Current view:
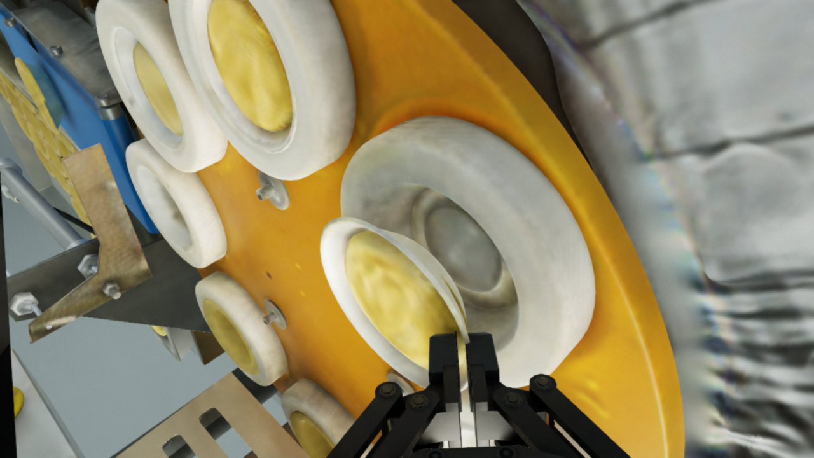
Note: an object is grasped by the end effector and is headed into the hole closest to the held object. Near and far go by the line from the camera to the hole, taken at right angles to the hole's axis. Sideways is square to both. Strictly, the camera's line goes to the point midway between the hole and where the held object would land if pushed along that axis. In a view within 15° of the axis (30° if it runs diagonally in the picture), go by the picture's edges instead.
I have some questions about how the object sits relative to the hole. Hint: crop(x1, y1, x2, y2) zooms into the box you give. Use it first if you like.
crop(300, 128, 630, 458)
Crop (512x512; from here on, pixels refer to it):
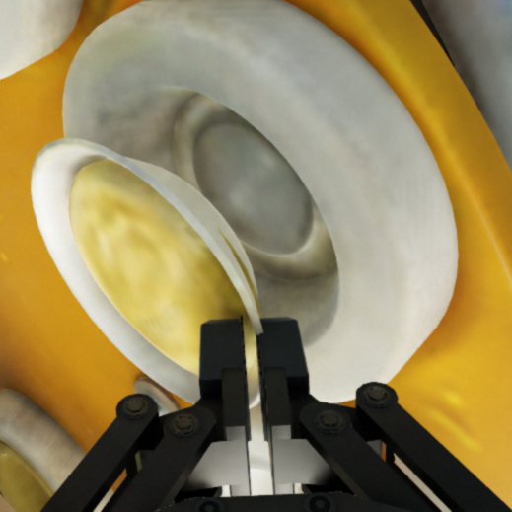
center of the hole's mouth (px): [211, 224]
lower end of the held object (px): [180, 246]
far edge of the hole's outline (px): [153, 268]
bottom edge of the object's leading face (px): [246, 327]
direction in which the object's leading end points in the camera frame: [0.69, -0.51, 0.52]
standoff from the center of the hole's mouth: 4.4 mm
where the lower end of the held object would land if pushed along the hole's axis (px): [193, 236]

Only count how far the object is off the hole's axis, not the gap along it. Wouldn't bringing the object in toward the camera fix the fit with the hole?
Yes

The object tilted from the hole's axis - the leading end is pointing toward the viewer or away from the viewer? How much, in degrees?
toward, 3°

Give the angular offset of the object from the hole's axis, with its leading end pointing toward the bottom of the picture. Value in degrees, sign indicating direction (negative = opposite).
-2

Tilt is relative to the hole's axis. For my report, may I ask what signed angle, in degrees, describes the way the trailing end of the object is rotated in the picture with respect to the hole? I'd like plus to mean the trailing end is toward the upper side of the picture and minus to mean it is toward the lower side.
-2°
